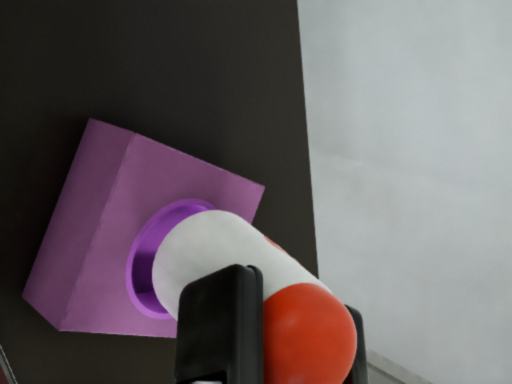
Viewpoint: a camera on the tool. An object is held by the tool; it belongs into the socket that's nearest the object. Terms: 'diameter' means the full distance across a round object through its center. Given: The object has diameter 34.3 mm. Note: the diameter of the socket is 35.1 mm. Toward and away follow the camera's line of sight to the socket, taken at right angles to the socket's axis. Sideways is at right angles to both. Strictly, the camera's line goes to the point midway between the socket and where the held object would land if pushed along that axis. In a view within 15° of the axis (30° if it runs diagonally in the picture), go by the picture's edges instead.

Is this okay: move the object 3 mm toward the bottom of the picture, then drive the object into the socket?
Not yet. Tilt the object's tail end 8 degrees toward the top of the picture and 11 degrees further from the camera, pivoting on its leading end. Then make that move, and guide it straight in.
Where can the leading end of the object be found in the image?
(204, 262)
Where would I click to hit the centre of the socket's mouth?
(181, 259)
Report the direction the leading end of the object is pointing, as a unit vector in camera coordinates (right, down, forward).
[-0.51, -0.28, 0.81]
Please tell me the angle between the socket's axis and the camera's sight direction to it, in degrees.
44
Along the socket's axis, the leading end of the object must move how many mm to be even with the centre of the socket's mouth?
9 mm
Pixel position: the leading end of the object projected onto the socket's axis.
(199, 269)
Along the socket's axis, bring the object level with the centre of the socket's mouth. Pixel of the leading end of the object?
(186, 252)
